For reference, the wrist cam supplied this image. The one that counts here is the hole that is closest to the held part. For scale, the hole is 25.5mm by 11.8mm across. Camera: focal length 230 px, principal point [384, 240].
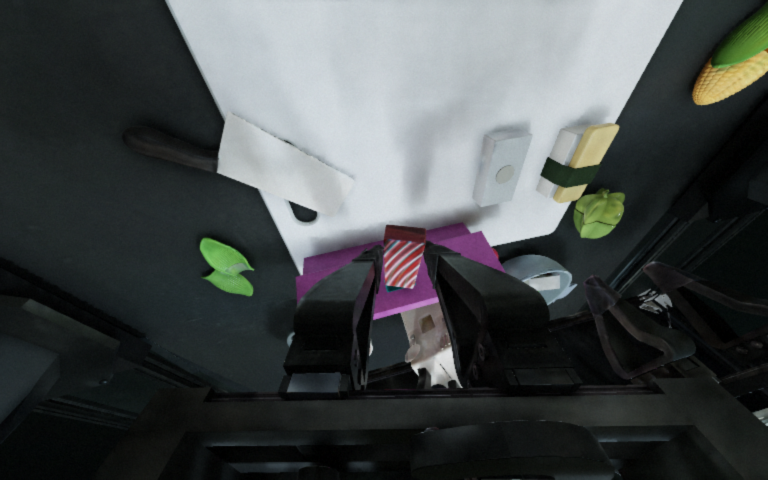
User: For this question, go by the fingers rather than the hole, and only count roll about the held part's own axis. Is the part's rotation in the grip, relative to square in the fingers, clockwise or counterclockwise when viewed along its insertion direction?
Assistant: Clockwise

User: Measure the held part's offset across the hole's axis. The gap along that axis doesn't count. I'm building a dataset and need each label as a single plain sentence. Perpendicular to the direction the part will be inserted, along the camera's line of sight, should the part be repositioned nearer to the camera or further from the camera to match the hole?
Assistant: It should be repositioned further from the camera.

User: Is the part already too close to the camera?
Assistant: Yes

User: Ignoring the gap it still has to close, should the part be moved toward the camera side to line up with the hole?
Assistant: No

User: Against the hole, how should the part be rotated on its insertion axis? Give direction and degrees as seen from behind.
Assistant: Anticlockwise 22.3°

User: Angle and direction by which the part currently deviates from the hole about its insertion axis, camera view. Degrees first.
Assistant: 22.3° clockwise

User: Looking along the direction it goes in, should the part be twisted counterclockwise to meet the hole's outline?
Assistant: Yes.
